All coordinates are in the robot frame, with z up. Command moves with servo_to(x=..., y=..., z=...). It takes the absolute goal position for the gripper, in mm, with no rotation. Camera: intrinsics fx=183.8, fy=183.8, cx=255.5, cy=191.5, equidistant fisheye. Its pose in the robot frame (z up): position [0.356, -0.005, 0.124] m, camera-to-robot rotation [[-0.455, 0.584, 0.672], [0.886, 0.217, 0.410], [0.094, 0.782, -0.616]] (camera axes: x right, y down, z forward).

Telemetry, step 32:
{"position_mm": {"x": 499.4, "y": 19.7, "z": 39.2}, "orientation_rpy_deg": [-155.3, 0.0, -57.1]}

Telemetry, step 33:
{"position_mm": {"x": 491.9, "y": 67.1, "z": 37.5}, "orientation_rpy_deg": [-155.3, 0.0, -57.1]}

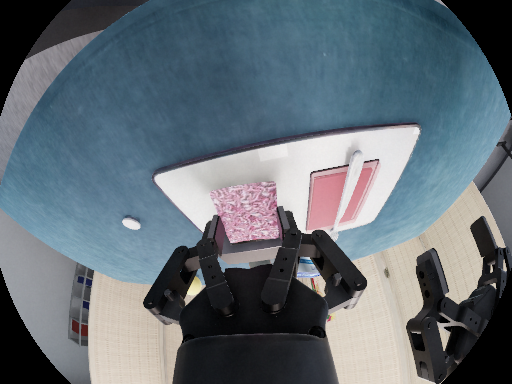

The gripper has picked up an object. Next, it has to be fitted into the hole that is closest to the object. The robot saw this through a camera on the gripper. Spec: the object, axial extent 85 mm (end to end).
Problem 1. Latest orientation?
[-155.3, 0.0, -57.1]
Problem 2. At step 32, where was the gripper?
{"x": 499.4, "y": 19.7, "z": 39.2}
